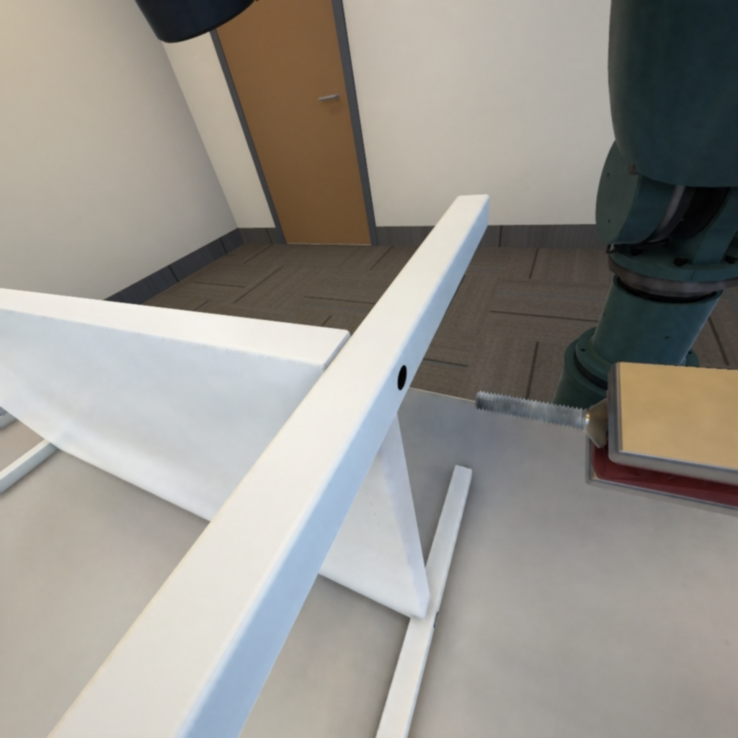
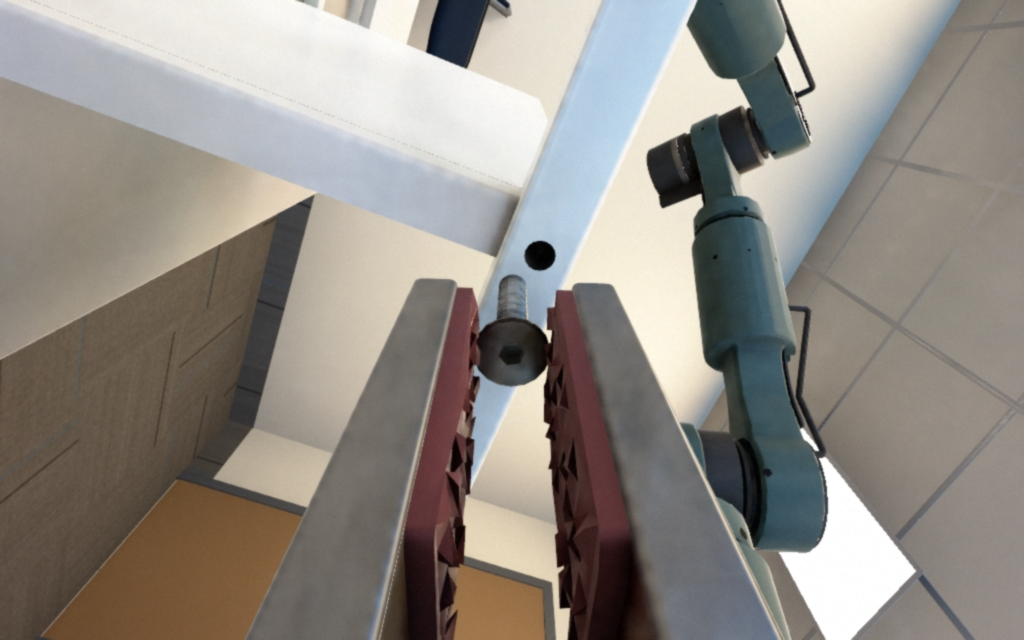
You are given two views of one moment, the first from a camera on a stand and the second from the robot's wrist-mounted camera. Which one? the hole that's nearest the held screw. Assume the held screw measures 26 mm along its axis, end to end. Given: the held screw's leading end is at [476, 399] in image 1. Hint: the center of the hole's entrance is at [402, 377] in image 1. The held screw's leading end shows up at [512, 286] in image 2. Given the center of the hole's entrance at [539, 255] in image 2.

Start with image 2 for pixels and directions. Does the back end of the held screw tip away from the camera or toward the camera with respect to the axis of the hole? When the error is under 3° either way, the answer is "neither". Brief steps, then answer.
Leading end at [512, 286]
20 mm back along its center line: [511, 335]
If it were straight, that would be at [509, 336]
The difference has a component of 0.8 px toward the camera
At about 6.28 px/mm, that's 0.8 / 6.28 = 0.1 mm
Its back end leans asin(0.1 / 20) = 0° that way
So: neither
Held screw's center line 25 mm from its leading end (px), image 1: [601, 422]
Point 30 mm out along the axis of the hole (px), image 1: [536, 401]
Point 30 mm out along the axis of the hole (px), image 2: [544, 315]
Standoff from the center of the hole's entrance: 17.7 mm
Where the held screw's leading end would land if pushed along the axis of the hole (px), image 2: [514, 255]
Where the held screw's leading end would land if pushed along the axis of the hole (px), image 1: [406, 386]
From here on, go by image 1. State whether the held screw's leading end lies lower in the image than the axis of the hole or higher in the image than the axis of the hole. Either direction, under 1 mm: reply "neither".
Lower
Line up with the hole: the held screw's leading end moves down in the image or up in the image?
Up
